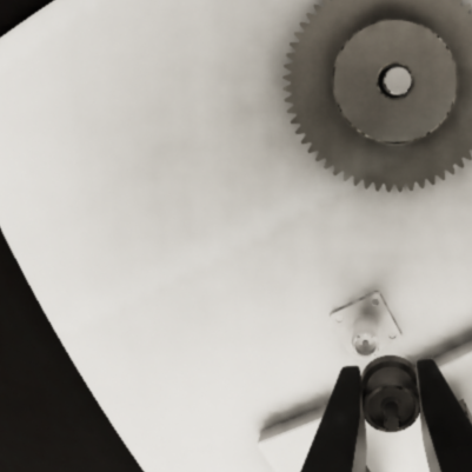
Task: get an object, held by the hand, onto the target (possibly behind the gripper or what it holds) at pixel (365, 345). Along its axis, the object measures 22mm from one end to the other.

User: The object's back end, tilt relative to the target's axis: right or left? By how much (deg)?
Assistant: 0 degrees

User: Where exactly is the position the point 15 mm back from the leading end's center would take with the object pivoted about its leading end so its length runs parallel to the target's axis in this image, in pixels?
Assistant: (391, 408)

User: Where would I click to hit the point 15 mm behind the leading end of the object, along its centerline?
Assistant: (391, 408)

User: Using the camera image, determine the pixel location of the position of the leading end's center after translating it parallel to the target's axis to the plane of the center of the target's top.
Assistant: (387, 343)

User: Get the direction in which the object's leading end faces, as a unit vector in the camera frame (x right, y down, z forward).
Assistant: [0.04, -0.10, 0.99]

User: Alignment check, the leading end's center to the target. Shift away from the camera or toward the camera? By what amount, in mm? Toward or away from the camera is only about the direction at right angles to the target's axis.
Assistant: Away, 1 mm

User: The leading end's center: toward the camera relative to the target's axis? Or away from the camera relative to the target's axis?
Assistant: Toward

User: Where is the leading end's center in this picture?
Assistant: (389, 380)

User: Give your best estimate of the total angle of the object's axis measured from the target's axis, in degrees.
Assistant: 0 degrees
